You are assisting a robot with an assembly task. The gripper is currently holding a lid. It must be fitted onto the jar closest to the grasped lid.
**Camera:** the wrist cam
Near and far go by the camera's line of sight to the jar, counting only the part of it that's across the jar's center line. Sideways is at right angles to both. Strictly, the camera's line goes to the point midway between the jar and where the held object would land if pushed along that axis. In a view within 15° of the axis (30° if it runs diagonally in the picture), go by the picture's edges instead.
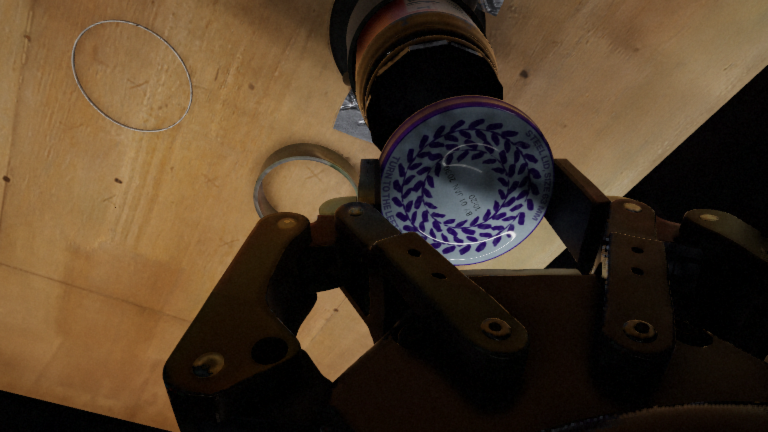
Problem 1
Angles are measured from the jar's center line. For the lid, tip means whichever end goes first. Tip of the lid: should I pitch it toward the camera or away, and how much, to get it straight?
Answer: Toward, 7°

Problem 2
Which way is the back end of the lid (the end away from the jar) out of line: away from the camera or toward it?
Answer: Toward it

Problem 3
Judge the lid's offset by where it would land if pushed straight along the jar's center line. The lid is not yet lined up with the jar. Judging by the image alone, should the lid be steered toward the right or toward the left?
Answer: Toward the left

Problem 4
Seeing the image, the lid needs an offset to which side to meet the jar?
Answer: The left

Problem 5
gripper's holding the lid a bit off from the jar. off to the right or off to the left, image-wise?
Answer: to the right

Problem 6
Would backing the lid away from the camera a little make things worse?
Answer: Yes

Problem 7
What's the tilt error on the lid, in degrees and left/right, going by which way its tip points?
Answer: 3° left

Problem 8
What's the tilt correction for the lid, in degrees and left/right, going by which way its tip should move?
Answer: 3° right

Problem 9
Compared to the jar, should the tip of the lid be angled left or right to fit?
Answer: Right.
